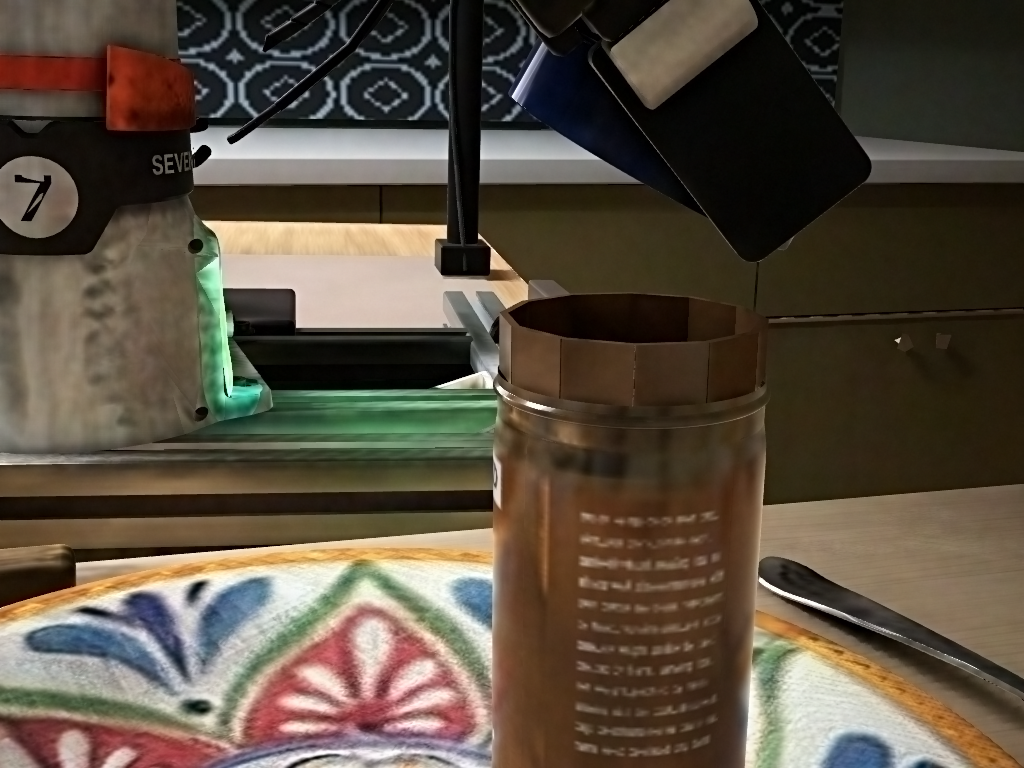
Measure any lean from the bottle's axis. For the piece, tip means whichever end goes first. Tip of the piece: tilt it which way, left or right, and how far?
27° to the right
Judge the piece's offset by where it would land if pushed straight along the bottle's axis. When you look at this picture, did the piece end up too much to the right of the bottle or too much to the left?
right
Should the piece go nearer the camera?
No
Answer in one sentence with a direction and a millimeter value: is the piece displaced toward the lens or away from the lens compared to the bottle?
It is displaced 2.2 mm toward the lens.
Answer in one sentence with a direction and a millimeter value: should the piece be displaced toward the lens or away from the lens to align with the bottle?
It should be displaced 2.2 mm away from the lens.
